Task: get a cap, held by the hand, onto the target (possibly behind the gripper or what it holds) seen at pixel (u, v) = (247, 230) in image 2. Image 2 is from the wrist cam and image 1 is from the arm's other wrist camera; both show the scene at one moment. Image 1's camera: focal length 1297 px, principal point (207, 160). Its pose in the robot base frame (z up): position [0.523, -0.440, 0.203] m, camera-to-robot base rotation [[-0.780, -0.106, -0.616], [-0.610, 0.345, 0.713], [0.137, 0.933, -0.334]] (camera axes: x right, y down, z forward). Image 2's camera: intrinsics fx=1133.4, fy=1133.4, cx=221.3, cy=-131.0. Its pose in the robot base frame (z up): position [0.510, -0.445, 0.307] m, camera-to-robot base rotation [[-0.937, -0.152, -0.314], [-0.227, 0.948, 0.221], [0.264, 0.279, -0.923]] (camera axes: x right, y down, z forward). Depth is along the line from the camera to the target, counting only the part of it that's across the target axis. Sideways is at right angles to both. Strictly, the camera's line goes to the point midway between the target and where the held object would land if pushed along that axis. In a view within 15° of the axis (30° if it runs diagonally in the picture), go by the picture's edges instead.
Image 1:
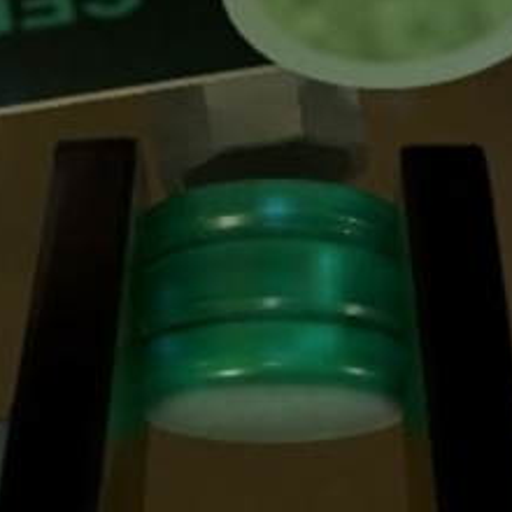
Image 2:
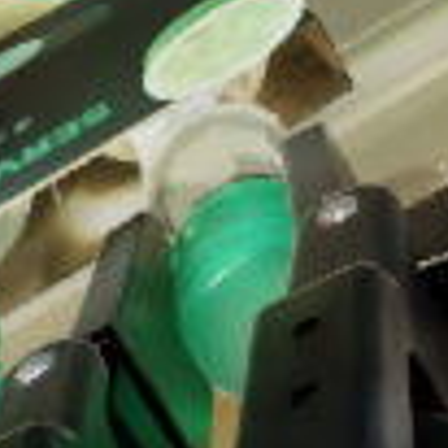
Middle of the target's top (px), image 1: (265, 176)
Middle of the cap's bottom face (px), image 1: (270, 229)
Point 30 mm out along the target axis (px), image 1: (318, 506)
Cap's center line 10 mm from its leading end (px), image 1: (270, 335)
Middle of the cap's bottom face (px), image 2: (257, 253)
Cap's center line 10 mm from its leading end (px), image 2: (265, 296)
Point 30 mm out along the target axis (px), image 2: (315, 366)
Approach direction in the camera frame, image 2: [-0.26, -0.28, 0.92]
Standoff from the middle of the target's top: 5.1 mm
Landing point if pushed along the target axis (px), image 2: (247, 233)
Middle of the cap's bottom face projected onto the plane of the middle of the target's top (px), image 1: (262, 178)
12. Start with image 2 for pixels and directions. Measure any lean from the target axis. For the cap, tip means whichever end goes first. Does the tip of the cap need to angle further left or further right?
Further left
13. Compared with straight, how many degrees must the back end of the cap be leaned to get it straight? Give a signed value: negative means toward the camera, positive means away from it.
+4°
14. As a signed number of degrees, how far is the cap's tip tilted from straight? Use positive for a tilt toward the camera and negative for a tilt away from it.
-4°
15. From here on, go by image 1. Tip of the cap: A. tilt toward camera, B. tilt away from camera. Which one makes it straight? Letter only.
A
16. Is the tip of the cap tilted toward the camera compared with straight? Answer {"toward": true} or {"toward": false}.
{"toward": false}
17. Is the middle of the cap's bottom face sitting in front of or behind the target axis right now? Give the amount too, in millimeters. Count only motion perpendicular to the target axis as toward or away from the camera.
0.4 mm behind
